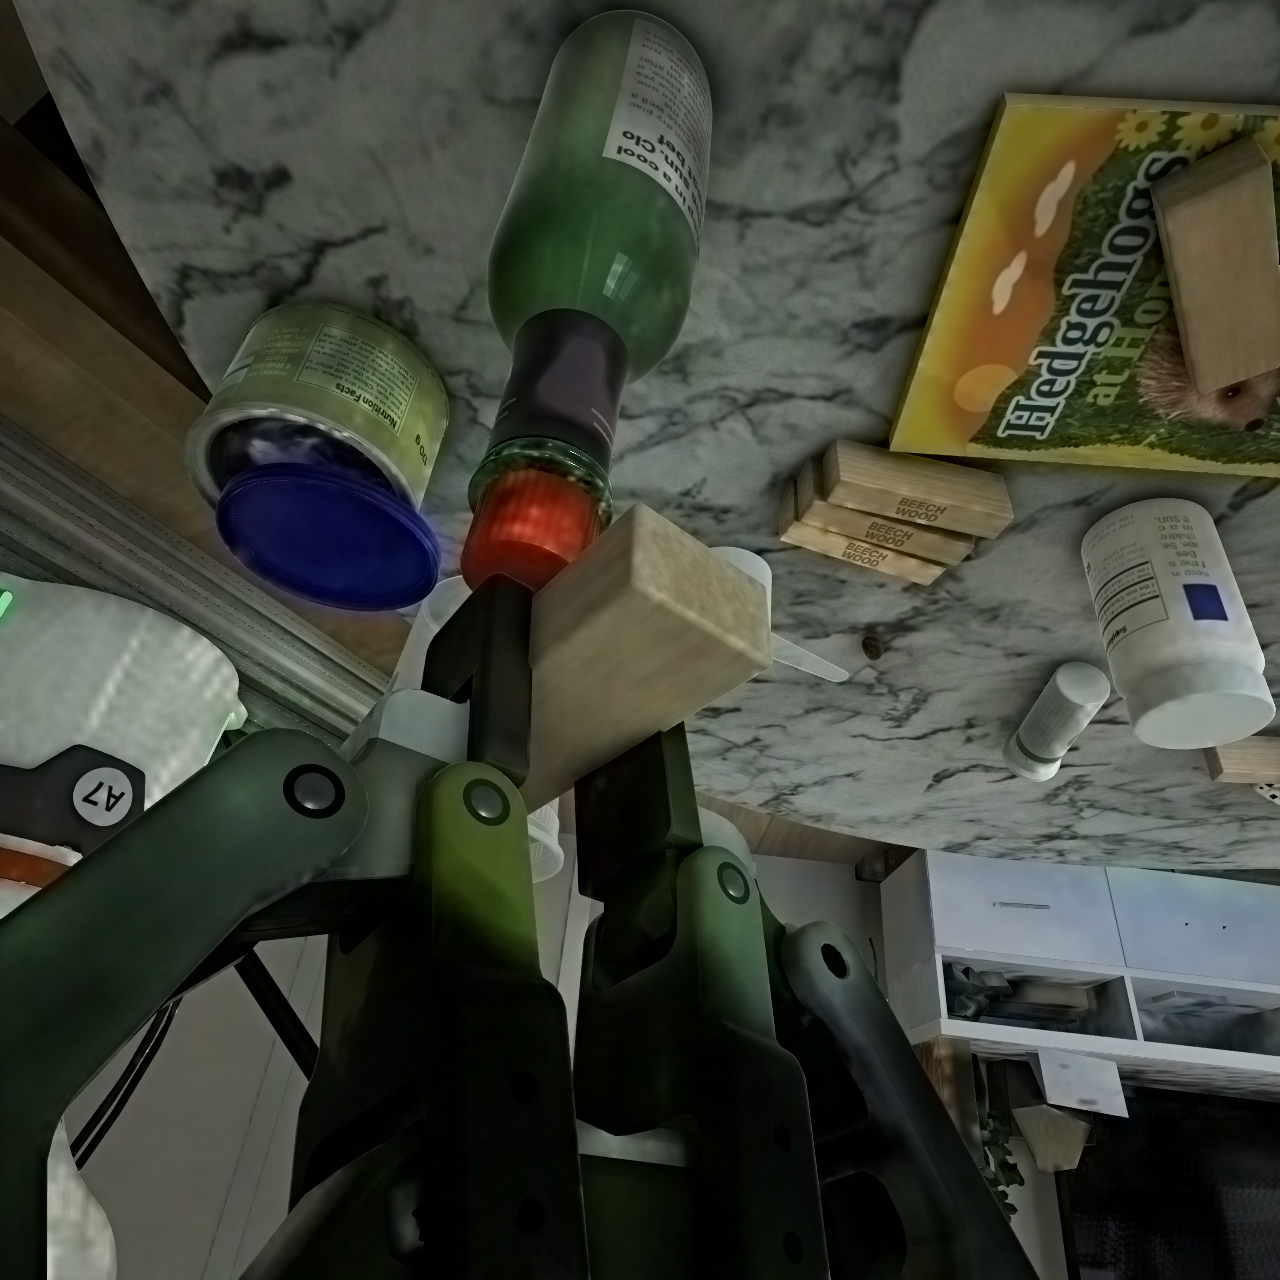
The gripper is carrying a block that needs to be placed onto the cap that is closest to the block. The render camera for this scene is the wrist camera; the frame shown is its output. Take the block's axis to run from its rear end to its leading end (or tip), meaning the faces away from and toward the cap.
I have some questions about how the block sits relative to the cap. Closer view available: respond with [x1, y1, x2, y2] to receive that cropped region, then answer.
[230, 290, 850, 910]
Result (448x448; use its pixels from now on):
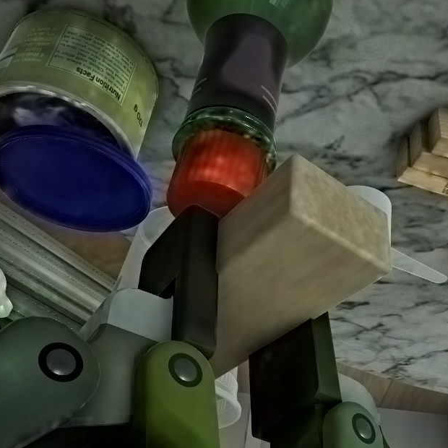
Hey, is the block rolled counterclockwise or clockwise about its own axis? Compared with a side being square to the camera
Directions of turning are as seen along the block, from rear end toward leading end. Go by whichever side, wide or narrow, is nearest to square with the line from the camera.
Clockwise
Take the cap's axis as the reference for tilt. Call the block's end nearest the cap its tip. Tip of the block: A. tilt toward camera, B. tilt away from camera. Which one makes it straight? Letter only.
A
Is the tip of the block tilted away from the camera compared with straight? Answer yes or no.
yes
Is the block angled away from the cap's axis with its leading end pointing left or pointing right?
Left
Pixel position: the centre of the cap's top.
(211, 211)
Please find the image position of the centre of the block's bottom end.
(233, 269)
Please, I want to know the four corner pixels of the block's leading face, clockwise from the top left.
(111, 315), (294, 149), (390, 211), (193, 348)
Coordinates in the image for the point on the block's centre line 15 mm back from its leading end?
(226, 325)
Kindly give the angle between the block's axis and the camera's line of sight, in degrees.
53°
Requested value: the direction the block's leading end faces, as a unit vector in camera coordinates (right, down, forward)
[0.03, -0.78, 0.63]
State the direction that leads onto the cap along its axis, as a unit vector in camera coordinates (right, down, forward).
[0.10, -0.83, 0.55]
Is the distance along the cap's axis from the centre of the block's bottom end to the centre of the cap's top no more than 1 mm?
No
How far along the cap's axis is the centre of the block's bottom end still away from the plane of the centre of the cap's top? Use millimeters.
16 mm
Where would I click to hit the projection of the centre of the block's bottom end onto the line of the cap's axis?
(200, 265)
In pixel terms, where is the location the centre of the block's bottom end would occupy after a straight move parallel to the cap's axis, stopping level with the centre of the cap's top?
(243, 215)
